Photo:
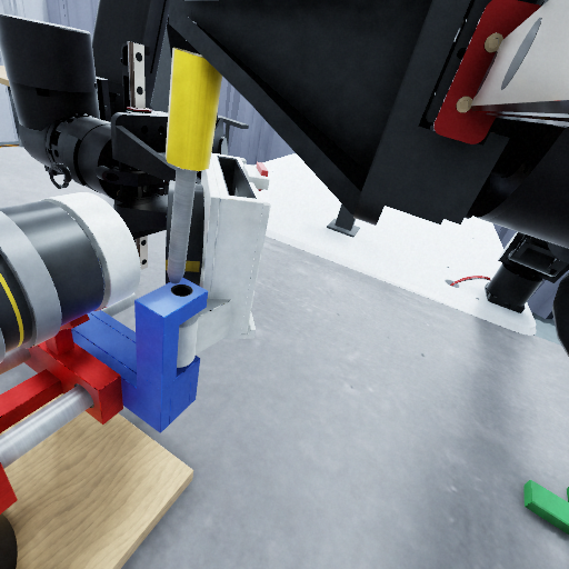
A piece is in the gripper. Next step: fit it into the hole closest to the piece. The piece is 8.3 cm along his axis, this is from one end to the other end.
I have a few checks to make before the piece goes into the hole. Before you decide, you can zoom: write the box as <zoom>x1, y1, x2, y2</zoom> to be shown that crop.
<zoom>100, 180, 220, 300</zoom>
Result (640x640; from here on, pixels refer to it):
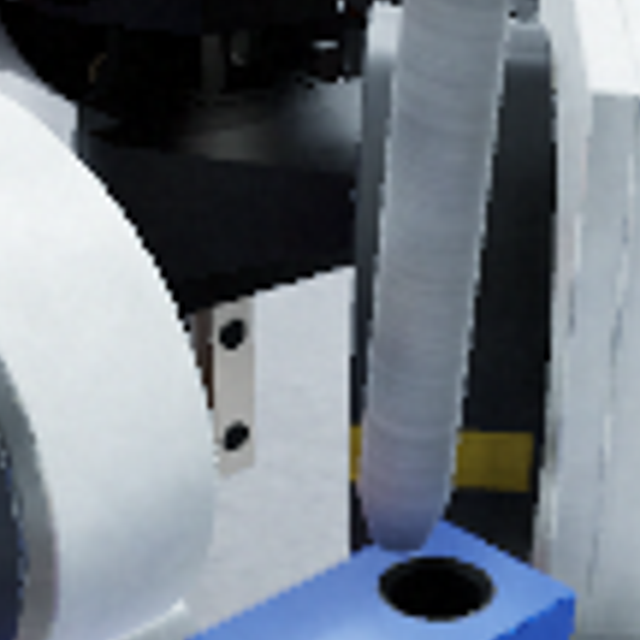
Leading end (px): (399, 542)
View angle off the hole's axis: 55°
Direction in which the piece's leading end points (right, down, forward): [-0.27, 0.80, 0.53]
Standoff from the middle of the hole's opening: 2.7 mm
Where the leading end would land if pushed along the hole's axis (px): (398, 569)
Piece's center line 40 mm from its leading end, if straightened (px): (417, 59)
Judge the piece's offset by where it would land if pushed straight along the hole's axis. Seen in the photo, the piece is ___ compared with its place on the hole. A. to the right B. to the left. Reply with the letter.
B
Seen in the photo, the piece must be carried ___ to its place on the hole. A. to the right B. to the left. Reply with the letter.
A
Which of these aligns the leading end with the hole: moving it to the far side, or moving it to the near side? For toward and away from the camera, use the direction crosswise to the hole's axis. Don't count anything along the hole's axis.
Near side
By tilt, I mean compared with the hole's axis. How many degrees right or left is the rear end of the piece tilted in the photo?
3° right.
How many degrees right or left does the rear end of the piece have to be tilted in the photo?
3° left.
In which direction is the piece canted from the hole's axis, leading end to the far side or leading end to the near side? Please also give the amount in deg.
Far side, 2°
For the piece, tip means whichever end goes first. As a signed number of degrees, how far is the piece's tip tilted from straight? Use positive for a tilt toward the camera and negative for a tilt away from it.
-2°
